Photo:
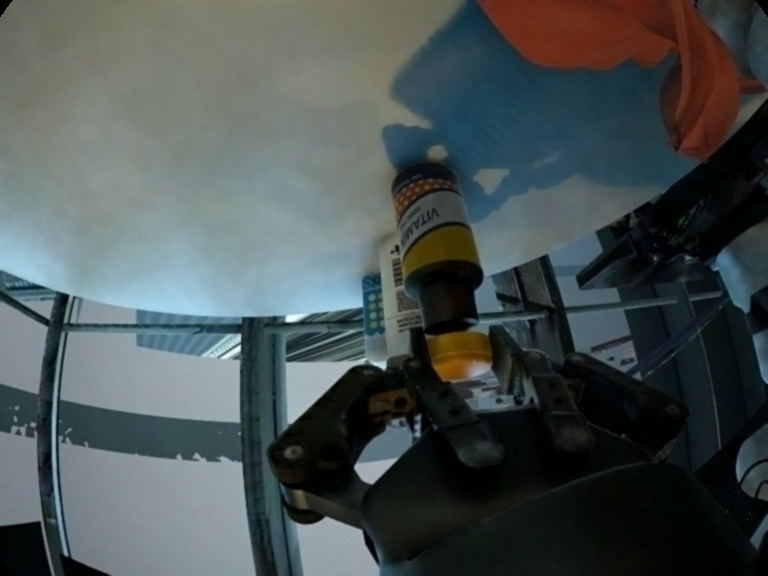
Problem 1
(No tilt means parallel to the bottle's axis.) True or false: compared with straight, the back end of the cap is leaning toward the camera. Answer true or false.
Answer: true
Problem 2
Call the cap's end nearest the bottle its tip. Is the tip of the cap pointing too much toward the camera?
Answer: No
